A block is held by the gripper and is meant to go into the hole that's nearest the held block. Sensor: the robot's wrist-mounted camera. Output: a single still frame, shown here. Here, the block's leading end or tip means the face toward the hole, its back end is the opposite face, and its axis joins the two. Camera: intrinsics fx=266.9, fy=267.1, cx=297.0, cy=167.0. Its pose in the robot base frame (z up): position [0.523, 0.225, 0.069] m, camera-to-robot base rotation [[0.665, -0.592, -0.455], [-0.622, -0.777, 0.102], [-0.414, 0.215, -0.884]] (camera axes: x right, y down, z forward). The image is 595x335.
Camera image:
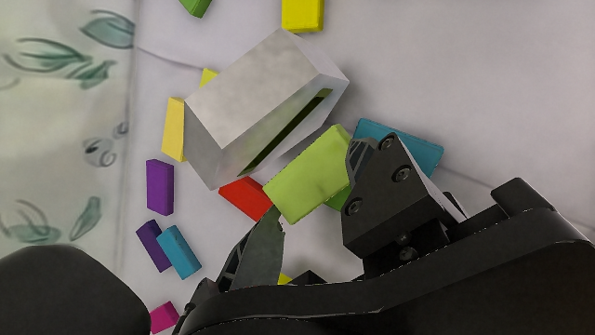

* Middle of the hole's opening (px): [281, 136]
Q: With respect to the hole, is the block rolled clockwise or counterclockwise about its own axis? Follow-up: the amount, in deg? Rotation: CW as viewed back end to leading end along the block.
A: Clockwise, 1 degree
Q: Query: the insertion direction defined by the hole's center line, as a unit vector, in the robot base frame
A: [0.00, 1.00, 0.00]
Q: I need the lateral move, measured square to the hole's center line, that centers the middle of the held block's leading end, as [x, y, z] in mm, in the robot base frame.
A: [1.3, 0.0, 2.6]
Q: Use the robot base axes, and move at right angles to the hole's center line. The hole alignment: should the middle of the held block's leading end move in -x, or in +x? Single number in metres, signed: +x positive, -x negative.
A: 0.0013
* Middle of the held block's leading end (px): [298, 156]
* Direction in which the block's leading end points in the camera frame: [-0.62, -0.78, 0.08]
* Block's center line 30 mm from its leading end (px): [329, 196]
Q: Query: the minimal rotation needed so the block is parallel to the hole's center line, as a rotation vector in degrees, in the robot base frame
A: [-1, 0, 1]
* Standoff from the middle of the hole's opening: 0.0153 m
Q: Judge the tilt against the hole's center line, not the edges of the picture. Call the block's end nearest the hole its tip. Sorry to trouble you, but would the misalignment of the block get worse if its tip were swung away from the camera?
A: No
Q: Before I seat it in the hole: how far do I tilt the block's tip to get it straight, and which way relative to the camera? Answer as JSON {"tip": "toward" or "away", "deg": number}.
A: {"tip": "away", "deg": 2}
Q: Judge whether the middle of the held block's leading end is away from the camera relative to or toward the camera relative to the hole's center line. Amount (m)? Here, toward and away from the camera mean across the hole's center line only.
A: Can't tell exactly from this view: probably between 0.0060 m toward and 0.0050 m away. A closer look or another angle would help.
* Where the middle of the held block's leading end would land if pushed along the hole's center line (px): [282, 137]
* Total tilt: 2 degrees
